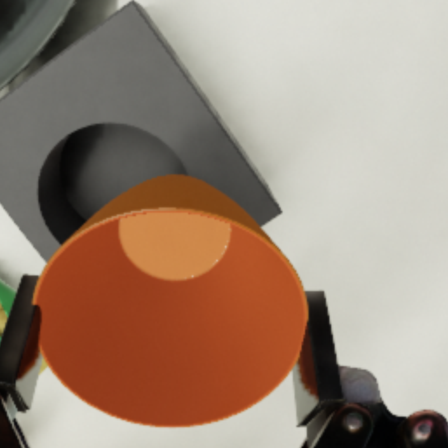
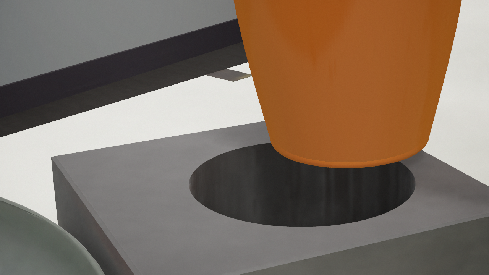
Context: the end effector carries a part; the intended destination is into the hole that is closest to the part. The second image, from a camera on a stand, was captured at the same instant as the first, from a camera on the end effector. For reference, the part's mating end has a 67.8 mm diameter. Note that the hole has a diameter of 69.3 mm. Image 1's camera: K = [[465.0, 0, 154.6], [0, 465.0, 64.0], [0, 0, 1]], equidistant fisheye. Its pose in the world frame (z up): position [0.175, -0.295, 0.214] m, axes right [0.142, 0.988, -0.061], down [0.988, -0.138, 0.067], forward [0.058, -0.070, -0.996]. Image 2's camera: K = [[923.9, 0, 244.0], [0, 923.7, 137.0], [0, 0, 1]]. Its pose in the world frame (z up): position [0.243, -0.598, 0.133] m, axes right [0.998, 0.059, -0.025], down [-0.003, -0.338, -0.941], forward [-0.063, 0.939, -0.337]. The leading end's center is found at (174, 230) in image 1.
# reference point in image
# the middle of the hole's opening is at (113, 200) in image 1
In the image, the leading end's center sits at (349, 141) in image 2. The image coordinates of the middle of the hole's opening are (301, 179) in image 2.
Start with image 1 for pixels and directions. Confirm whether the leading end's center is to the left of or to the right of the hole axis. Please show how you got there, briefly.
Leading end at (174, 230), hole at (113, 200)
Gap along the axis ≈ 3.1 mm
Pushed straight in, it lands at (175, 227)
Its miss has a component of 65.9 px to the right
Scale that way ≈ 2.3 px/mm
Offset = 65.9 / 2.3 = 28.7 mm
Final answer: Right
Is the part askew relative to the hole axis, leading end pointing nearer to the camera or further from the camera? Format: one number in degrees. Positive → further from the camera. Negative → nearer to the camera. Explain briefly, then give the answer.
Leading end at (174, 230)
50 mm back along its center line: (172, 286)
If it were straight, that would be at (171, 289)
The difference has a component of 3.8 px nearer to the camera
At about 2.5 px/mm, that's 3.8 / 2.5 = 1.5 mm
Its back end leans asin(1.5 / 50) = 2° that way, so its leading end points further from the camera
Final answer: +2
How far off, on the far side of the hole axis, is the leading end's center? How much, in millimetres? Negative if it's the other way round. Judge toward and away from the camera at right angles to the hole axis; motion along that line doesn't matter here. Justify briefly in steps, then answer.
Image 1: leading end at (174, 230), hole at (113, 200)
Image 2: leading end at (349, 141), hole at (301, 179)
Let g be the gap along the axis, d the offset away from image 1's camera, and s the offset to the right in image 1
s ≈ 28.7 mm
In image 1 it looks 2.1 mm out along the axis: 0.38 g + 0.91 d - 0.17 s = 2.1
In image 2 it looks 12.3 mm out along the axis: 0.93 g - 0.13 d + 0.36 s = 12.3
Solving: g = 3.0 mm, d = 6.4 mm
Final answer: +6.4
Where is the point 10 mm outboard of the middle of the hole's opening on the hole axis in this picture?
(110, 208)
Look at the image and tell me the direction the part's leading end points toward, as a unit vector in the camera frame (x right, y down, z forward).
[0.06, -0.04, 1.00]
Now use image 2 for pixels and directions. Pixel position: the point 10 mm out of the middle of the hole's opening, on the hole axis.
(301, 148)
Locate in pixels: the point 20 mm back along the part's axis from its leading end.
(348, 83)
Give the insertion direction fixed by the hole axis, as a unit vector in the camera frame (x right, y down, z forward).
[0.02, 0.94, 0.34]
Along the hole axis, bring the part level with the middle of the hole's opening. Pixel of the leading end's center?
(349, 150)
